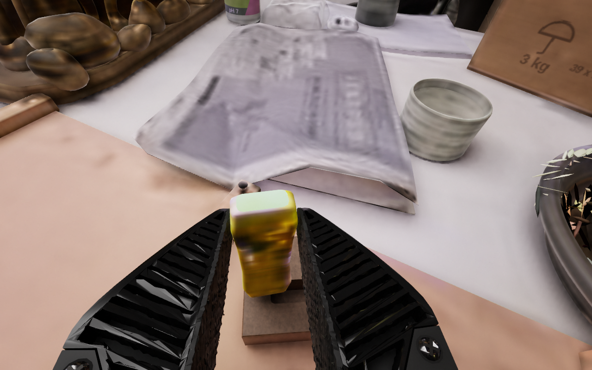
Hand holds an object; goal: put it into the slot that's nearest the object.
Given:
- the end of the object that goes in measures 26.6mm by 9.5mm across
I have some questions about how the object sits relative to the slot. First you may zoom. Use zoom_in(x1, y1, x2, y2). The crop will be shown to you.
zoom_in(170, 140, 360, 330)
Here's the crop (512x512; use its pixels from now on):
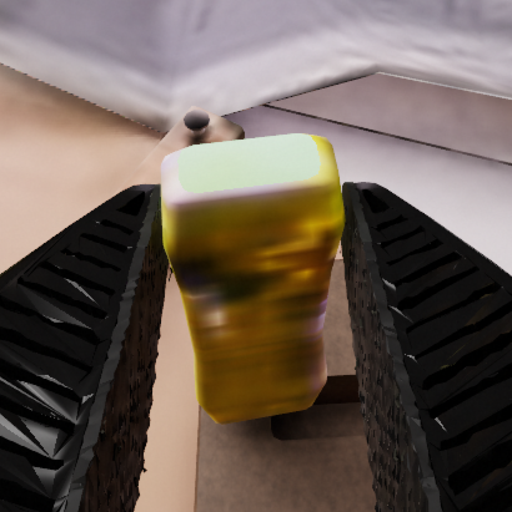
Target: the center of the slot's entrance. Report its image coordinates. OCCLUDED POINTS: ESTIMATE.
(337, 405)
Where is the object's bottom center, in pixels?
(262, 398)
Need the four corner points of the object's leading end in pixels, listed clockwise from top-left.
(210, 387), (308, 370), (314, 409), (213, 427)
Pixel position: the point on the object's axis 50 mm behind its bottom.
(257, 313)
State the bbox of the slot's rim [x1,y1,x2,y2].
[269, 372, 407, 441]
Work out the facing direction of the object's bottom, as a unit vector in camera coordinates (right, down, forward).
[-0.07, 0.59, 0.80]
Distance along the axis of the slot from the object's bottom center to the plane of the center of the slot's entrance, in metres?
0.008 m
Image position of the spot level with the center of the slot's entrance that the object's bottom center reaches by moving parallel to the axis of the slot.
(263, 410)
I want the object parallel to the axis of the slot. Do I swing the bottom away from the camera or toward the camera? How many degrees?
Toward, 4.1 degrees
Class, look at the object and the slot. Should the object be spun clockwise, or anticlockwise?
clockwise
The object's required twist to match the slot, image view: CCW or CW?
CW
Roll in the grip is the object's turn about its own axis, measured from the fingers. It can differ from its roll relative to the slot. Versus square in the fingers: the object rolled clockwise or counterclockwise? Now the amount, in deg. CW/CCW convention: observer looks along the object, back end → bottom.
Counterclockwise, 7.0 degrees
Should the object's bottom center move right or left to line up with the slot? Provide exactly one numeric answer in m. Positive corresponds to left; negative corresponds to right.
-0.017
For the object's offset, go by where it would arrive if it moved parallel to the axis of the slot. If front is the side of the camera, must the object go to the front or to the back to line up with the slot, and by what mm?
To the back, 2 mm.
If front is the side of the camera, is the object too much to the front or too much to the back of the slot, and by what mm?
Too much to the front, 2 mm.
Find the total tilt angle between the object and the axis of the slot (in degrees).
4.2 degrees
